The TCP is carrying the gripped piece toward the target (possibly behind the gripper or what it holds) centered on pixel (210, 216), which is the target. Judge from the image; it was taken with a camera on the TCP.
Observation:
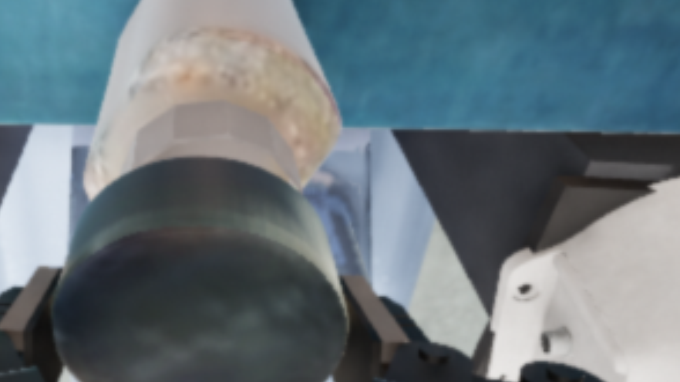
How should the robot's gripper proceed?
Move the gripped piece 3 mm right and 12 mm away from the camera. Then push it straight on.
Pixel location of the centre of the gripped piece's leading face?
[199, 265]
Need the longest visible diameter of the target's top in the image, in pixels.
186 px
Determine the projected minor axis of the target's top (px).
151 px
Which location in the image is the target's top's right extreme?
[305, 213]
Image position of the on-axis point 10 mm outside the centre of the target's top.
[211, 237]
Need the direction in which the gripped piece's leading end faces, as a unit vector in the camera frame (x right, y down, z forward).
[0.04, -0.58, 0.81]
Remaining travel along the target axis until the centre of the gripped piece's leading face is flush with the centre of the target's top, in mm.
36 mm
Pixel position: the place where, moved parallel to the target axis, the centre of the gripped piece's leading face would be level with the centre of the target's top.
[197, 183]
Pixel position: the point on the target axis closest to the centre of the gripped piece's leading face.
[214, 301]
